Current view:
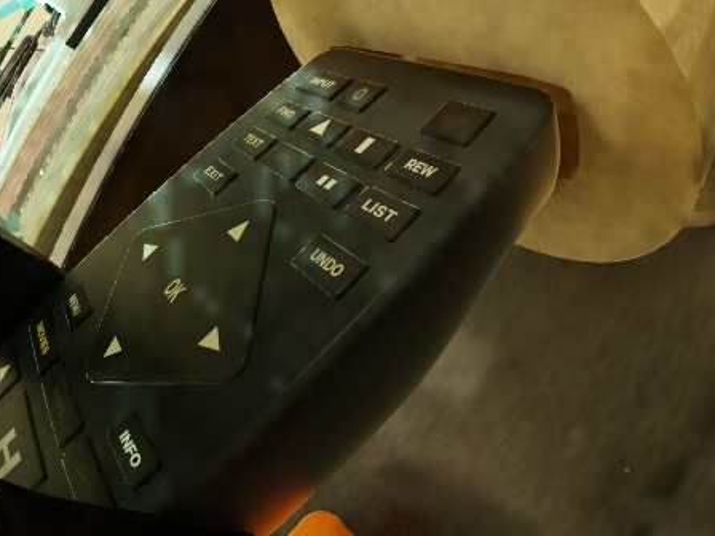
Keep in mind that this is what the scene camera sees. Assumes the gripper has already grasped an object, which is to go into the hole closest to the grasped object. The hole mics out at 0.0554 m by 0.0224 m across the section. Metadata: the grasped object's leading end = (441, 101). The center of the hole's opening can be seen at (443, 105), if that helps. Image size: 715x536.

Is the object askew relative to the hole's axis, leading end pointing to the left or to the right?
Right
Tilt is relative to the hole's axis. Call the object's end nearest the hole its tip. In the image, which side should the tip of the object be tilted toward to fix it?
Left
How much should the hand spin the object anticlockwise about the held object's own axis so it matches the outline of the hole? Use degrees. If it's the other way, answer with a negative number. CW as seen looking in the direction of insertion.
1.7
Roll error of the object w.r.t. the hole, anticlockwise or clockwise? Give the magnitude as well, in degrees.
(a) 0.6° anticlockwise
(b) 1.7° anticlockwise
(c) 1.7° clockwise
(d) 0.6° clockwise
c
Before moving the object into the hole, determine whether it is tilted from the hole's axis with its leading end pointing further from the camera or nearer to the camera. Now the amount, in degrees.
3.3° further
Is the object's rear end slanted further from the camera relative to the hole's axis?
No
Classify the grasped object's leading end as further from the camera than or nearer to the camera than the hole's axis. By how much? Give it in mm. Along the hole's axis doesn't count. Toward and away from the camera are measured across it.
2.5 mm nearer
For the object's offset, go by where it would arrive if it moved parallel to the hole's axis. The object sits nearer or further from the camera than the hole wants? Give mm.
Nearer, 2.5 mm.
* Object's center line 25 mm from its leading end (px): (340, 199)
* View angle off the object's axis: 58.7°
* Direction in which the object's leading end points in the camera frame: [0.66, -0.64, 0.38]
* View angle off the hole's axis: 61.9°
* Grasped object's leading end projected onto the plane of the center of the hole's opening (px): (444, 97)
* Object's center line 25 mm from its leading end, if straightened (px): (348, 209)
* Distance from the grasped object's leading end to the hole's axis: 2.6 mm
